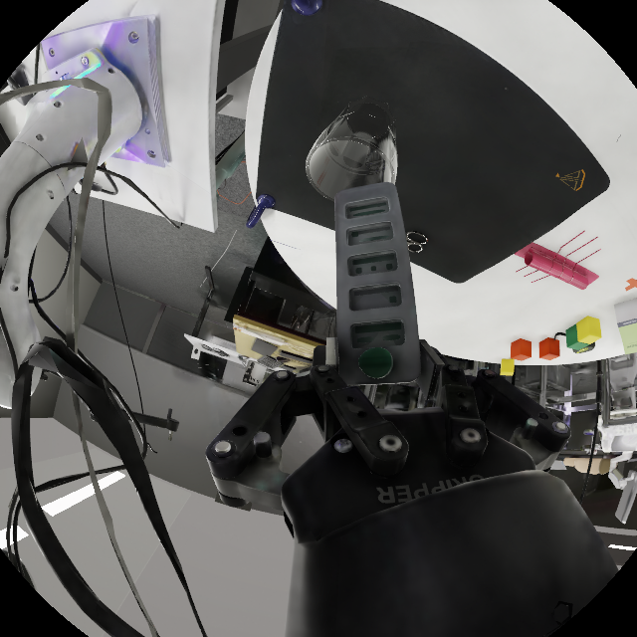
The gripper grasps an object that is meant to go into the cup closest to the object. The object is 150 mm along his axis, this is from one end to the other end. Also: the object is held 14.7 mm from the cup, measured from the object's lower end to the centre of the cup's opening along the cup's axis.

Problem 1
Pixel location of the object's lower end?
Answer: [364, 187]

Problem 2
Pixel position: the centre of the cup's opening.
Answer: [349, 175]

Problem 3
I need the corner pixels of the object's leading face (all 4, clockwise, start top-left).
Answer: [337, 190], [390, 180], [391, 184], [339, 193]

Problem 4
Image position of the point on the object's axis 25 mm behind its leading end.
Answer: [367, 209]

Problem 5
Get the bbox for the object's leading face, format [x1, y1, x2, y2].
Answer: [337, 180, 391, 193]

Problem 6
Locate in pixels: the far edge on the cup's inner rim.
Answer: [342, 203]

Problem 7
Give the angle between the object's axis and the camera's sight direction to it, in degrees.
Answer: 44°

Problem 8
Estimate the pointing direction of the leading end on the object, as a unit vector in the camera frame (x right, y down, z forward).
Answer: [0.01, -0.95, 0.31]

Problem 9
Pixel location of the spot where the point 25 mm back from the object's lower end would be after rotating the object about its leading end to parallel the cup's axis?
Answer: [359, 207]

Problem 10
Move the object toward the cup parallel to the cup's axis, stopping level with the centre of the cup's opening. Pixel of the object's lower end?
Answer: [367, 176]

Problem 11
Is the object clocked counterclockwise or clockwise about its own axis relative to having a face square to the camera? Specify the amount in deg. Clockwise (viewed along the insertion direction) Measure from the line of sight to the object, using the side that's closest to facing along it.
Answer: Counterclockwise, 7°

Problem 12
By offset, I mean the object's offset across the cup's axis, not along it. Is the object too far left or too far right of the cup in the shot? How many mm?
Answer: Right, 14.7 mm

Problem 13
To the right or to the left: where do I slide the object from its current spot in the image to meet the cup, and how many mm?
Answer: To the left, 14.7 mm

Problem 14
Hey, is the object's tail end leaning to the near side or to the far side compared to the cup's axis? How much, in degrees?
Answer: Far side, 1°

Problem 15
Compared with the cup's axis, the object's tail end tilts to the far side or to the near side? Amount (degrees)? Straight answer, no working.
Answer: Far side, 1°

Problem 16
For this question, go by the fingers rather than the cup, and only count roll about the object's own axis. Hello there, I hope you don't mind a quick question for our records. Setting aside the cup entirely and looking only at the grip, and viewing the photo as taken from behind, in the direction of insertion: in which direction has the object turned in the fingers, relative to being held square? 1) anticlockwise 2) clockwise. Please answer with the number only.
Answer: 1

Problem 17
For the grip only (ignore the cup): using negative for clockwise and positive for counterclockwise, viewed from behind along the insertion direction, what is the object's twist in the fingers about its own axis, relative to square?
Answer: 19°

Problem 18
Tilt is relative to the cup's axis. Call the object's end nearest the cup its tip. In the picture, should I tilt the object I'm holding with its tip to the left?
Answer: No

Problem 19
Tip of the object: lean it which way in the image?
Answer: Right

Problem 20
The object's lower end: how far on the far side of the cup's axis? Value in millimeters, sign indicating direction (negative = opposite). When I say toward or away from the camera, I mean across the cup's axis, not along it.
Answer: -4.8

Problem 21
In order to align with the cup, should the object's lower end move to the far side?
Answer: Yes

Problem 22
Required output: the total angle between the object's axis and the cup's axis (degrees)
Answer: 14°
